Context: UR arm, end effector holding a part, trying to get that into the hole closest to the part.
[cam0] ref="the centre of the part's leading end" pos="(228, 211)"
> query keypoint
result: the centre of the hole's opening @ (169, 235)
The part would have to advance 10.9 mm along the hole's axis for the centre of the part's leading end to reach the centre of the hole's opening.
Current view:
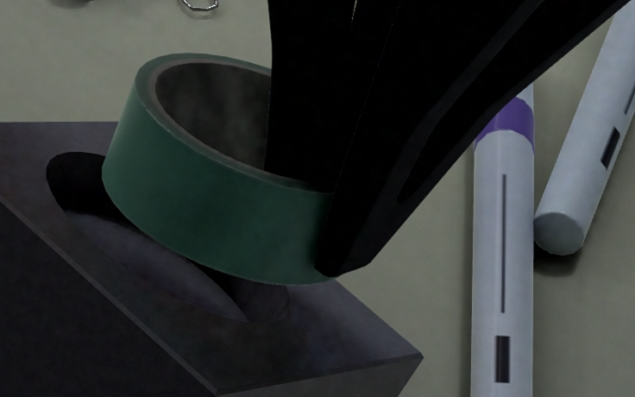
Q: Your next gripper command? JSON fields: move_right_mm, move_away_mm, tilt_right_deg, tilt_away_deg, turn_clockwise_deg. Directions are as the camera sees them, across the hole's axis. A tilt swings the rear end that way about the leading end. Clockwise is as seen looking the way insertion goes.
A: {"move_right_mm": -6.0, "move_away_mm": 5.6, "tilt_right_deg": 10, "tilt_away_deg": 7, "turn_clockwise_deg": 0}
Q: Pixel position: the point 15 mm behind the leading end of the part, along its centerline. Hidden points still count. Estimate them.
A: (260, 131)
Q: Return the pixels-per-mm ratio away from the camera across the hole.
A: 2.1
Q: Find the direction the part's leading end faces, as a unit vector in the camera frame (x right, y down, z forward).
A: [-0.33, 0.87, 0.37]
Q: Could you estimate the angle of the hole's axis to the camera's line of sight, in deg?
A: 70 degrees
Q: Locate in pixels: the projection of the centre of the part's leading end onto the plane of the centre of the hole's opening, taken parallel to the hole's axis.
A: (194, 265)
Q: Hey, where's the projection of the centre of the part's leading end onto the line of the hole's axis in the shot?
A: (203, 181)
